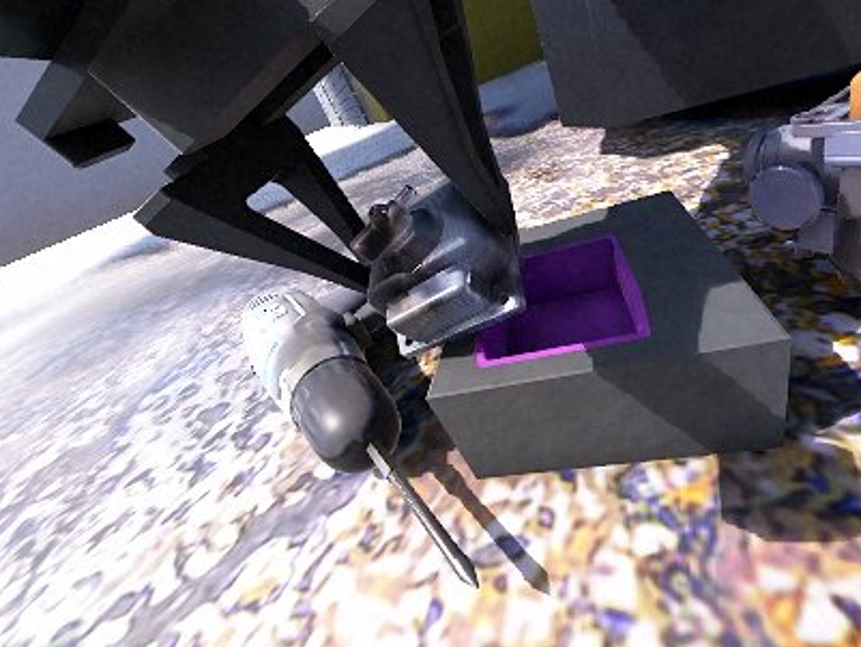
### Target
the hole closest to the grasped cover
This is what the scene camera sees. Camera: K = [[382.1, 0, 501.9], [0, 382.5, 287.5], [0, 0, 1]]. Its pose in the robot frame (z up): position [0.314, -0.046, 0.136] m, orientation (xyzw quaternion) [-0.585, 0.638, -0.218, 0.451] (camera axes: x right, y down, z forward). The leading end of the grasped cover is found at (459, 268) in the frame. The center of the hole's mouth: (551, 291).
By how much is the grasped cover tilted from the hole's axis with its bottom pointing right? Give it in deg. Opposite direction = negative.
+19

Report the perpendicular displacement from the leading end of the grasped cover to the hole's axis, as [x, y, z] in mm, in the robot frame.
[-1.4, -33.4, 0.0]

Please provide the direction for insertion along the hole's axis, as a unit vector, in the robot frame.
[0.00, 0.00, -1.00]

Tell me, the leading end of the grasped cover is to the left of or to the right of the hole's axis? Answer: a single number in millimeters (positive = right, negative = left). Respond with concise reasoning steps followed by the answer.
Bottom at (459, 268), hole at (551, 291)
Gap along the axis ≈ 20.2 mm
Pushed straight in, it lands at (476, 306)
Its miss has a component of 74.8 px left
Scale that way ≈ 2.36 px/mm
Offset = 74.8 / 2.36 = 31.7 mm
So: -31.7

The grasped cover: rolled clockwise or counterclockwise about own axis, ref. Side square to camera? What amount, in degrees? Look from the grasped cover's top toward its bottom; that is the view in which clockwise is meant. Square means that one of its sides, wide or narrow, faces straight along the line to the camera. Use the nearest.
clockwise, 36°

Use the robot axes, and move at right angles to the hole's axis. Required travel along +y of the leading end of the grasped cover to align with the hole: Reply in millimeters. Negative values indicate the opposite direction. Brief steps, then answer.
Move right ≈ 31.7 mm, along [0.27, -0.96, 0.00]
Move to the far side ≈ -10.4 mm, along [0.96, 0.27, 0.00]
y: 31.7 × -0.96 + -10.4 × 0.27 = -33.2 mm
So: -33.2

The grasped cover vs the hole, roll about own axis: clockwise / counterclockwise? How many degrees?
0°

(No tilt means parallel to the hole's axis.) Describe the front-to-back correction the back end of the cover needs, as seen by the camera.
Leaning away from the camera

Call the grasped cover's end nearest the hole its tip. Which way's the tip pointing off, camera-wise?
Away from the camera.

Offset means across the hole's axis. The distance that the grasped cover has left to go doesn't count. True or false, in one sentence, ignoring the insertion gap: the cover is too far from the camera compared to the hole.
True, it is too far from the camera.

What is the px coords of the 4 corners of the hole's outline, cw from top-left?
(491, 266), (613, 236), (646, 331), (469, 364)

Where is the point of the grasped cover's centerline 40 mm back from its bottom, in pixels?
(386, 207)

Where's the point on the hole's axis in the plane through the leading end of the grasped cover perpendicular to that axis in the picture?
(537, 249)

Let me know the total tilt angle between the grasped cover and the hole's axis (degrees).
26°
